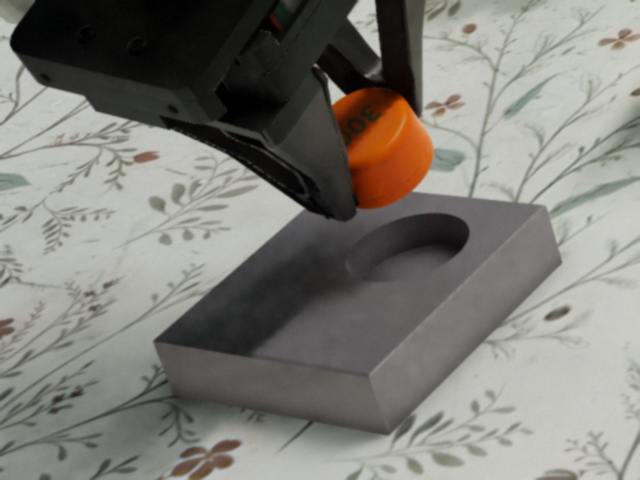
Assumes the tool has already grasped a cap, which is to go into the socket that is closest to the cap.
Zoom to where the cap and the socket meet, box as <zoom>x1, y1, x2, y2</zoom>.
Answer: <zoom>250, 40, 590, 380</zoom>
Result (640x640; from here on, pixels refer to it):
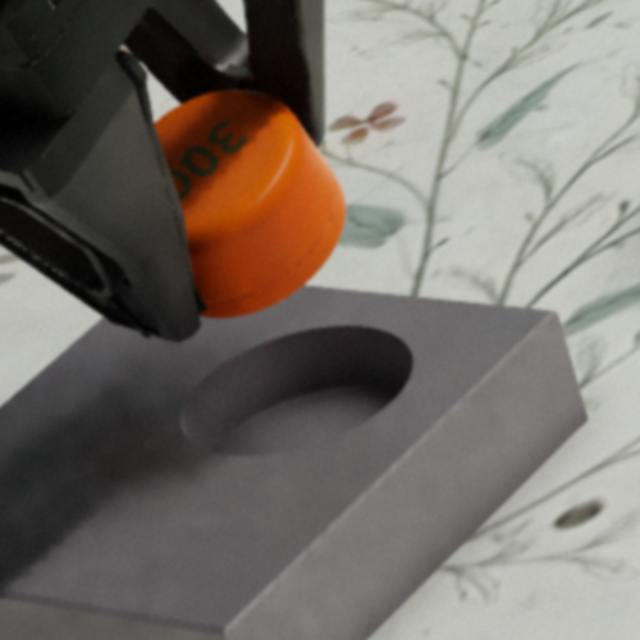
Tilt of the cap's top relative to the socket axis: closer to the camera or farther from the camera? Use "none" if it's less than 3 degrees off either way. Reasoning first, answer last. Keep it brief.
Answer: If it were straight, the cap would be seen about 64° from end-on
It's seen about 47° from end-on
Its top leans 64 - 47 = 17° closer to the camera, so its lower end points farther from the camera
So: closer
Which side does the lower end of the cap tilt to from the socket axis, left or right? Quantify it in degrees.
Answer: 12 degrees right
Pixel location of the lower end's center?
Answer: [252, 237]
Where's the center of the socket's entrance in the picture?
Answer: [296, 389]
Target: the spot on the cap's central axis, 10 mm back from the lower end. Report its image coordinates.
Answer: [223, 194]
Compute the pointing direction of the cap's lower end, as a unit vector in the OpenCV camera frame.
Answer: [0.43, 0.59, 0.69]
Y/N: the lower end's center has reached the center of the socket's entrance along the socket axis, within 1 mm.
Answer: no
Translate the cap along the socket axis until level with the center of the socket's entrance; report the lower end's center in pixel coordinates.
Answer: [302, 394]
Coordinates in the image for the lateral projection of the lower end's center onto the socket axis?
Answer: [245, 232]
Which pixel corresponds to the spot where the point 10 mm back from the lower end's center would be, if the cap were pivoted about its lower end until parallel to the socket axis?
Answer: [233, 178]
